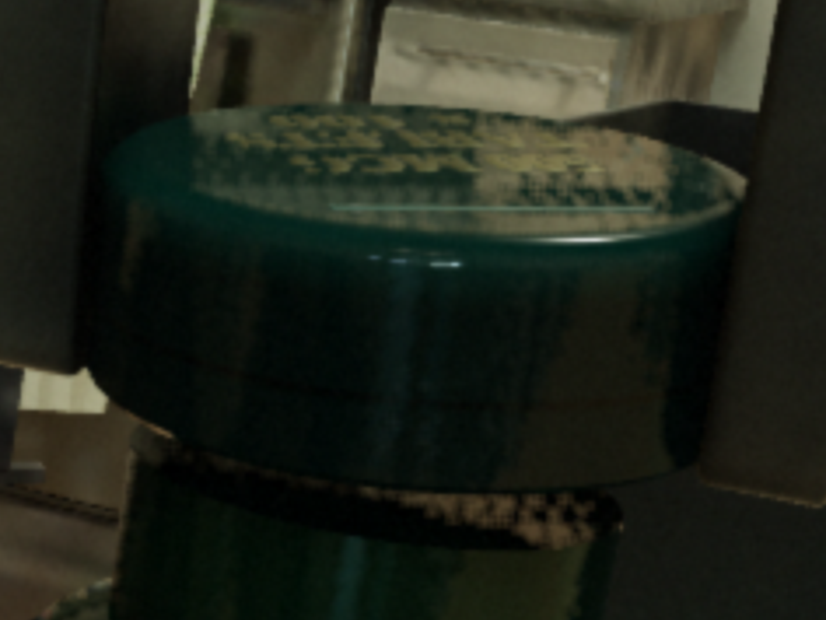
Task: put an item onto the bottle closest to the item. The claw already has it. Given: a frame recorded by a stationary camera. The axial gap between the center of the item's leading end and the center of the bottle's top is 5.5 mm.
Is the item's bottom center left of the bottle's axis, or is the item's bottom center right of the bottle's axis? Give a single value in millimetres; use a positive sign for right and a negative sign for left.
1.0
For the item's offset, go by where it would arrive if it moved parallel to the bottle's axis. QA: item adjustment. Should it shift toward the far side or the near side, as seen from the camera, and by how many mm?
Near side, 1.3 mm
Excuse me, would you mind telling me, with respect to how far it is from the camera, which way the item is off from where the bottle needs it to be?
Too far from the camera
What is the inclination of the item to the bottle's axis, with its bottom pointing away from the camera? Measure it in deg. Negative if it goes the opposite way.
5
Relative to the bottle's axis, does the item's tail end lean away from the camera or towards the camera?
towards
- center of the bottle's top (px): [373, 471]
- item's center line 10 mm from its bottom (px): [420, 228]
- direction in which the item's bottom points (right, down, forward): [-0.02, 0.95, 0.32]
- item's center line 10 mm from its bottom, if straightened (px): [431, 227]
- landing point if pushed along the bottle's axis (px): [391, 468]
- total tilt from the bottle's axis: 7°
